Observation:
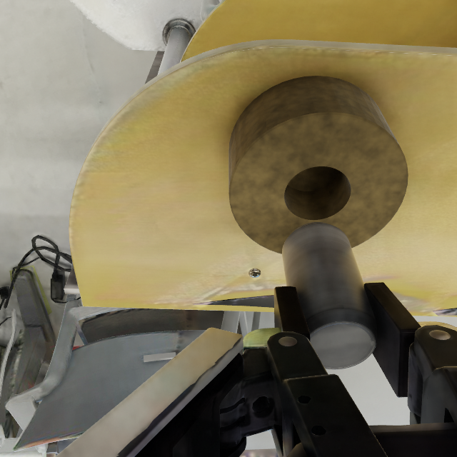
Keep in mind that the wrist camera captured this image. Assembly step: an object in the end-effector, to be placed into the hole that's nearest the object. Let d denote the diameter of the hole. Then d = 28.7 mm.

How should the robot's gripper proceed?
Tilt the object's back end 5° to the far side, pivoting on its leading end. Move the object 5.9 mm right and 10.5 mm to the near side. Then guide it straight in.
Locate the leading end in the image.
[314, 245]
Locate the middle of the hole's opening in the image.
[317, 194]
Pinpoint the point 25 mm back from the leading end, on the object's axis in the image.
[324, 286]
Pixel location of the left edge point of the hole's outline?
[284, 201]
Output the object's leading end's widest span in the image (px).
60
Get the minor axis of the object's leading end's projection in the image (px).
46
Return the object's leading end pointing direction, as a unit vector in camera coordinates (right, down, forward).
[0.00, -0.58, 0.81]
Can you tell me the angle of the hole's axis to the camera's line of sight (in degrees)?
38
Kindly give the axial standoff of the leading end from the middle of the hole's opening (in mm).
19.8
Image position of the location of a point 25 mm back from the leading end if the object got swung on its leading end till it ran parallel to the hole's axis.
[323, 290]
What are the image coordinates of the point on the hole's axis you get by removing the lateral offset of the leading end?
[324, 223]
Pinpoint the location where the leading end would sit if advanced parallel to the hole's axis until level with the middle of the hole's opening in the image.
[308, 215]
